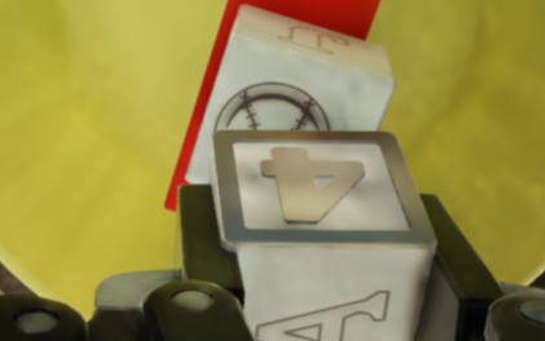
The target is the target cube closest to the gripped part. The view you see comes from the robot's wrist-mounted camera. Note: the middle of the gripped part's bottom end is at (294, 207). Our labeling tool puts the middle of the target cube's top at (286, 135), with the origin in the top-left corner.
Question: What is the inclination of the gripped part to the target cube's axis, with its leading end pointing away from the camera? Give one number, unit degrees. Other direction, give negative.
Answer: -13.1

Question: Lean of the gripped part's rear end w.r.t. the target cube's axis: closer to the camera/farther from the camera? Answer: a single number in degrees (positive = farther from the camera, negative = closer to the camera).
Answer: 13.1

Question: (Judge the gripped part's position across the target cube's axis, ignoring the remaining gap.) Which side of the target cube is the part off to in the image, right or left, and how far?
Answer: Right, 2 mm

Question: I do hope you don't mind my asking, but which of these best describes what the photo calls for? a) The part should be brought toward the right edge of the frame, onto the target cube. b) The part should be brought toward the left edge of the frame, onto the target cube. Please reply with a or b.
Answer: b

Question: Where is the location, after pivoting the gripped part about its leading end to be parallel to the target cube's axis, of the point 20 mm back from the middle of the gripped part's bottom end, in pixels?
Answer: (292, 255)

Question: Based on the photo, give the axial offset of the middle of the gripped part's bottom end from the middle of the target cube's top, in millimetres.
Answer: 17

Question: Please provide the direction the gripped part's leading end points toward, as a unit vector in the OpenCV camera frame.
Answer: [0.01, -0.53, 0.85]

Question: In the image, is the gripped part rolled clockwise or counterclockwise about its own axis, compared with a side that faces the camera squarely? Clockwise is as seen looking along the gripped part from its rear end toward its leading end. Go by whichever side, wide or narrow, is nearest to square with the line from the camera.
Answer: clockwise

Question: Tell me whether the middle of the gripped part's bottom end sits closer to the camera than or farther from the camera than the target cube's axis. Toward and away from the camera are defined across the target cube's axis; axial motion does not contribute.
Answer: farther

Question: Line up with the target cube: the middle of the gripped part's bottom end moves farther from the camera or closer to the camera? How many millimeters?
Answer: 7 mm closer

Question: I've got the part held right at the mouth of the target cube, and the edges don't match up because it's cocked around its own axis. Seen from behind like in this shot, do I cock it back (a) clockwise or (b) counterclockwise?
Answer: a

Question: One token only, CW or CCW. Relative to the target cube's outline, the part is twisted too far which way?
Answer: CCW

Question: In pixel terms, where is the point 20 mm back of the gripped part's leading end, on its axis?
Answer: (311, 281)

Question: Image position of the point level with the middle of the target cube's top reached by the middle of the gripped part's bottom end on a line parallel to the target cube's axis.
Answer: (296, 175)

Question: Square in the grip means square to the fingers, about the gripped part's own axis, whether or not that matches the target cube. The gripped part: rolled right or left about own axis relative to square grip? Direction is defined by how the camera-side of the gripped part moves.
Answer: left

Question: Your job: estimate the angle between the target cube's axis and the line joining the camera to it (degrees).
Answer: 16.9

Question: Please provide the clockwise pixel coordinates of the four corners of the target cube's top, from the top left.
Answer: (229, 32), (397, 84), (340, 233), (182, 182)
